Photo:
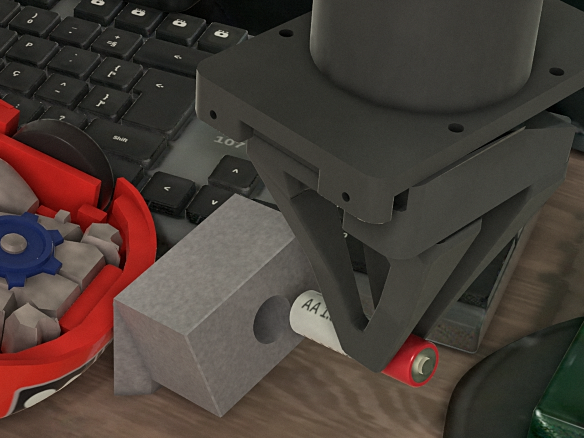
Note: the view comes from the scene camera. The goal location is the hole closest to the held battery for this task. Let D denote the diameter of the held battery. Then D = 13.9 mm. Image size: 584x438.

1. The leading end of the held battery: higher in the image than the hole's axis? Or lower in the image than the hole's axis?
higher

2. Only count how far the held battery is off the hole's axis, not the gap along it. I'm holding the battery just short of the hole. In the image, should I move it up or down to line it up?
down

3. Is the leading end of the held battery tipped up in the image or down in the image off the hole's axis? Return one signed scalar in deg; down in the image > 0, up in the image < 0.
+1

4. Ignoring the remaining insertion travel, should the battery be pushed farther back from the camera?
No.

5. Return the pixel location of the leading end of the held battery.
(304, 311)

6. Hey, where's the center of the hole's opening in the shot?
(272, 319)

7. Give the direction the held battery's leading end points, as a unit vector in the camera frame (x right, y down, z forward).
[-0.70, -0.28, 0.66]

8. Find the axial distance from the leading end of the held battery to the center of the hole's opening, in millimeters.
8.4 mm

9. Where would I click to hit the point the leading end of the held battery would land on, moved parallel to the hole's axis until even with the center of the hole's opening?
(285, 302)

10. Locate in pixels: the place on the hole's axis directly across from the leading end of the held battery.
(291, 328)

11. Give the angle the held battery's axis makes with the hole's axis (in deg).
1 degree
